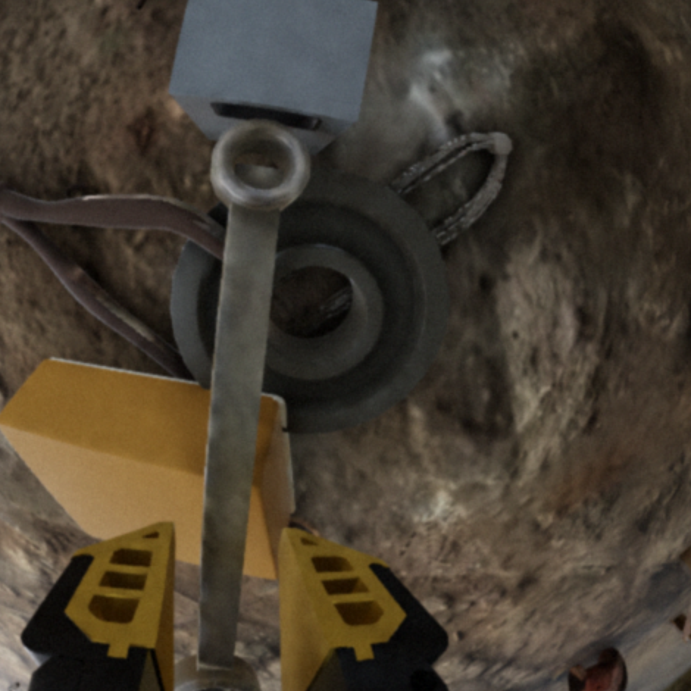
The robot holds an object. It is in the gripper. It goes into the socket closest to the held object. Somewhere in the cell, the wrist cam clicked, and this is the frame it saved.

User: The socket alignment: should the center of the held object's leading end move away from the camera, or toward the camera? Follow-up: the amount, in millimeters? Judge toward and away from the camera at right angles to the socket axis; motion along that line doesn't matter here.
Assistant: Unclear from this view: probably between 1.0 mm toward and 9.0 mm away. I'd look again from closer, or from another side.
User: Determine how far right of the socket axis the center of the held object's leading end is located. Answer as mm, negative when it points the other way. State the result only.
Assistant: -0.5
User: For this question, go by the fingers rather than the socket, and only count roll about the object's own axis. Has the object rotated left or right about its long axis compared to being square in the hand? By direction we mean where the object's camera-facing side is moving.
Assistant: Right
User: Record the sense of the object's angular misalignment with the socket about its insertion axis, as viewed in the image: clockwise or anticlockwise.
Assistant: clockwise
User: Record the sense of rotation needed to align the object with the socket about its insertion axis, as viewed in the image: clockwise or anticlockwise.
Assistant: anticlockwise
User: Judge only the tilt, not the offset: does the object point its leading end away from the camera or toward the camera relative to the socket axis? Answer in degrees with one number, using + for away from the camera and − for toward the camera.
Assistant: 17
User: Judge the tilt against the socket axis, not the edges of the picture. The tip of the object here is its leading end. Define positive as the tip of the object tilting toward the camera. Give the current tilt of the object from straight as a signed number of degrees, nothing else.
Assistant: -17
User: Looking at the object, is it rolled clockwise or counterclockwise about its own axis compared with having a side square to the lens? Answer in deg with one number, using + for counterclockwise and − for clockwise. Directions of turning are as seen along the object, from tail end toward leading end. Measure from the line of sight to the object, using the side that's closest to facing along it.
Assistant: -8
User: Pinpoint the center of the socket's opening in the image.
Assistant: (266, 116)
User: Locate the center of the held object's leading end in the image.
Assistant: (262, 128)
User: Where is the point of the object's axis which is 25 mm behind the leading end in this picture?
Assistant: (255, 203)
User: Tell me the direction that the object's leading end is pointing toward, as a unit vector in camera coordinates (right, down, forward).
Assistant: [0.08, -0.99, -0.15]
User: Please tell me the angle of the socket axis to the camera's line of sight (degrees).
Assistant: 78
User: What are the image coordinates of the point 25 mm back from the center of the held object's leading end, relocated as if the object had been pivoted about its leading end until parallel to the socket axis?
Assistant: (249, 206)
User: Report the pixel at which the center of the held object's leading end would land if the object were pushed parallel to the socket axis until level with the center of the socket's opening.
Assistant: (265, 114)
